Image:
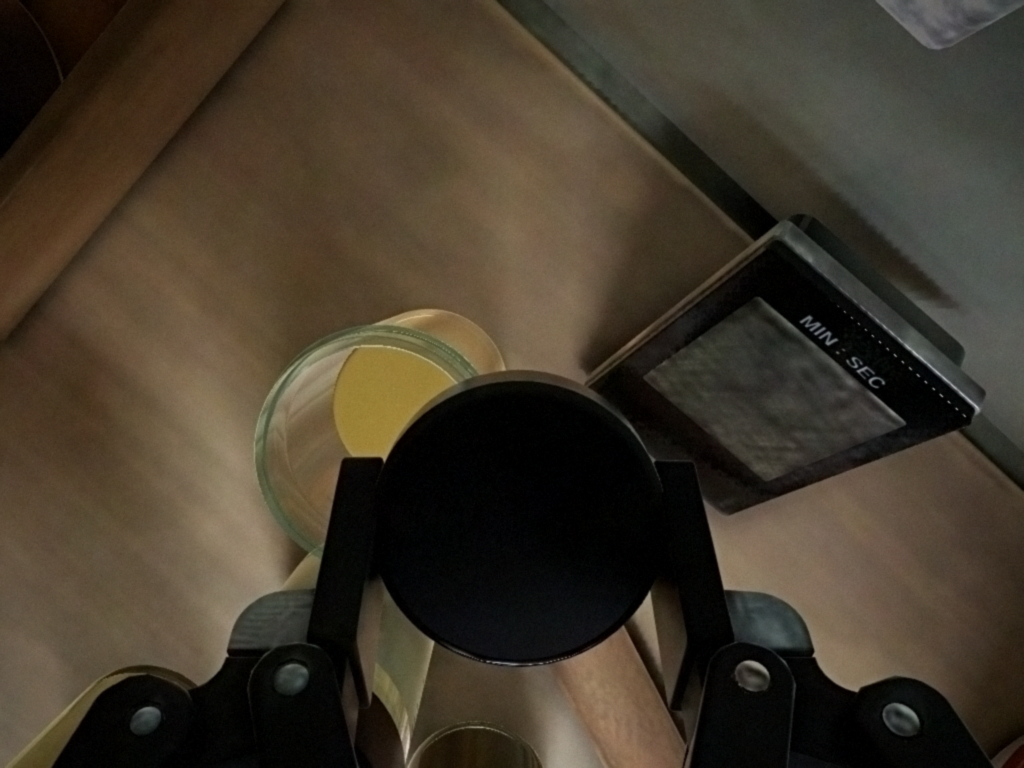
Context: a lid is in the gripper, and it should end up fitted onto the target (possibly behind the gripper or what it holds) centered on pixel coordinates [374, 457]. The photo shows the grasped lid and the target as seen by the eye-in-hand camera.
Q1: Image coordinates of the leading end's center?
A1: [518, 507]

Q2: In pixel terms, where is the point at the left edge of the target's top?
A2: [251, 457]

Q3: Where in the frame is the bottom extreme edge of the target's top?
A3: [377, 576]

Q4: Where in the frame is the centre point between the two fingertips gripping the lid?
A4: [517, 481]

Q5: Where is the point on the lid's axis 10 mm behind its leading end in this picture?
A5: [518, 524]

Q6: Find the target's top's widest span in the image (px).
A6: 248

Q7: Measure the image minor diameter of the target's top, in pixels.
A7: 236

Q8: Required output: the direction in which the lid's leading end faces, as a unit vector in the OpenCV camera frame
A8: [0.00, -0.15, 0.99]

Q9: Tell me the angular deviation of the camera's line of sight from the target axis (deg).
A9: 15

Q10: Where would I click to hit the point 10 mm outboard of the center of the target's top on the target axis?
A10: [365, 469]

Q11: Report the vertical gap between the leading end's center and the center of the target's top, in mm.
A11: 4.6

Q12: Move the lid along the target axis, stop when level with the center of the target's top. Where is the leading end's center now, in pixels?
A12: [518, 501]

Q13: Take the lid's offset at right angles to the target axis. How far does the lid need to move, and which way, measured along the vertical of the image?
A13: 8.3 mm toward the top

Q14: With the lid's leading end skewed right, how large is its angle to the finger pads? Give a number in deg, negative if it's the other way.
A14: +1
